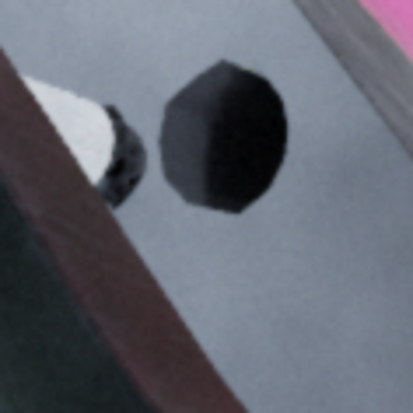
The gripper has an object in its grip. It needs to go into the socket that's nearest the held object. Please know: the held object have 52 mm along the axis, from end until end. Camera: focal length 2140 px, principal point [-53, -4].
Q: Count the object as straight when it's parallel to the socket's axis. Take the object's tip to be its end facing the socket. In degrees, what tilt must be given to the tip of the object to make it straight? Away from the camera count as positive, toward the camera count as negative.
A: +14°
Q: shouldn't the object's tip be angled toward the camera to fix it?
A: no
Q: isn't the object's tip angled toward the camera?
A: yes
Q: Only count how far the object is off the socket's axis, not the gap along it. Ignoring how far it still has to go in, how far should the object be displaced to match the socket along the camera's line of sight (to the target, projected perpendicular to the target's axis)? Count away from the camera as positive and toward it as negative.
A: +3 mm
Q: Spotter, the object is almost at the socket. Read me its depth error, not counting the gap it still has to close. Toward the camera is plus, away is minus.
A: +3 mm
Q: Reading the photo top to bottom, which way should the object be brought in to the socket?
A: Toward the top
